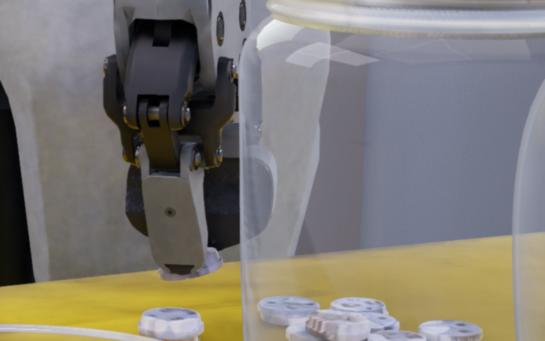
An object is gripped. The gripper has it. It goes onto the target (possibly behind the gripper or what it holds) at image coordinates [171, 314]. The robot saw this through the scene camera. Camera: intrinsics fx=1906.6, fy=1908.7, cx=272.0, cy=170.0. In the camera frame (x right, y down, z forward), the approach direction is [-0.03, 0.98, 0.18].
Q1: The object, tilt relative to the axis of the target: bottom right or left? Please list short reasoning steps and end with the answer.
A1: Bottom at (191, 271)
10 mm back along its center line: (186, 247)
If it were straight, that would be at (191, 246)
The difference has a component of 5.9 px left
At about 2.54 px/mm, that's 5.9 / 2.54 = 2.3 mm
Its top leans asin(2.3 / 10) = 13° that way, so its bottom points right
Answer: right
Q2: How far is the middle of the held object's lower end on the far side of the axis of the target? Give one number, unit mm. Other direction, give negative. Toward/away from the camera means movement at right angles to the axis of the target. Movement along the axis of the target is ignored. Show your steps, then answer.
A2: Bottom at (191, 271), target at (171, 314)
Gap along the axis ≈ 16.2 mm
Pushed straight on, it lands at (190, 311)
Its miss has a component of 3.8 px away from the camera
Scale that way ≈ 0.65 px/mm
Offset = 3.8 / 0.65 = 5.8 mm
Answer: 5.8
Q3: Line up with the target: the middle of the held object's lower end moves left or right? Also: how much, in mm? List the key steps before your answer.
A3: Bottom at (191, 271), target at (171, 314)
Gap along the axis ≈ 16.2 mm
Pushed straight on, it lands at (190, 311)
Its miss has a component of 19.1 px right
Scale that way ≈ 2.54 px/mm
Offset = 19.1 / 2.54 = 7.5 mm
Answer: 7.5 mm left
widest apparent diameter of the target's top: 59 px
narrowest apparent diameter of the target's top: 15 px
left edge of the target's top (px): (141, 314)
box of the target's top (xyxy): [141, 307, 200, 322]
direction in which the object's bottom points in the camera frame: [0.20, 0.96, 0.18]
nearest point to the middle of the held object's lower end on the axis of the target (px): (172, 274)
